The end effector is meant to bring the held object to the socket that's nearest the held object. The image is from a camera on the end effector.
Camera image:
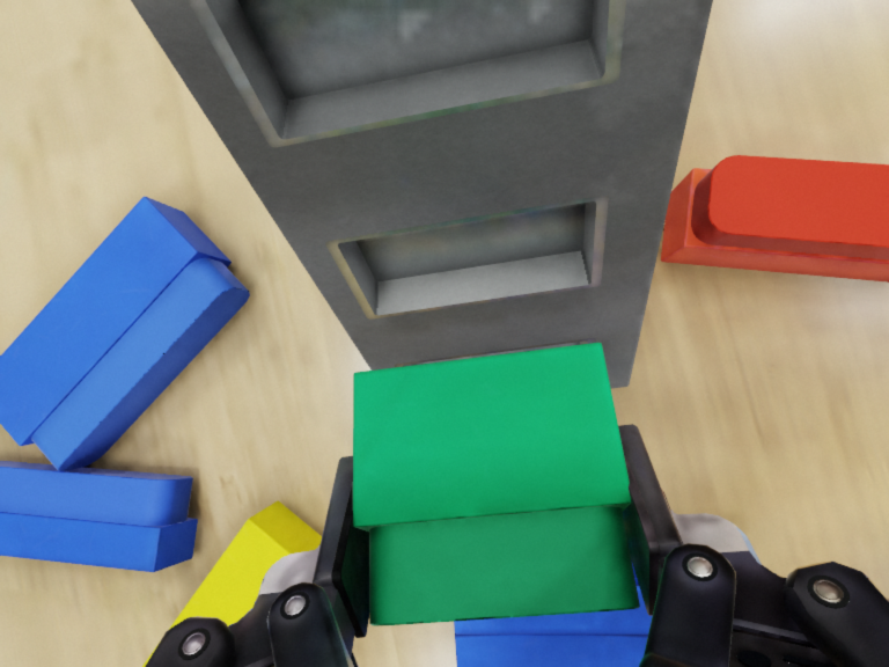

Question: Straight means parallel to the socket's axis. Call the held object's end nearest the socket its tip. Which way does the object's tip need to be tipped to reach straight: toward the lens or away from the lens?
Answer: Away from the lens, by 6°.

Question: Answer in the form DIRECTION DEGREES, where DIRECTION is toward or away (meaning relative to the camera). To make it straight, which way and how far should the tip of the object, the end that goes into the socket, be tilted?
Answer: away 6

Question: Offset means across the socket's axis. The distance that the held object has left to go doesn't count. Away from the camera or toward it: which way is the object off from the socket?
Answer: away

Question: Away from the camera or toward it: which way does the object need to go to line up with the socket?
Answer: toward
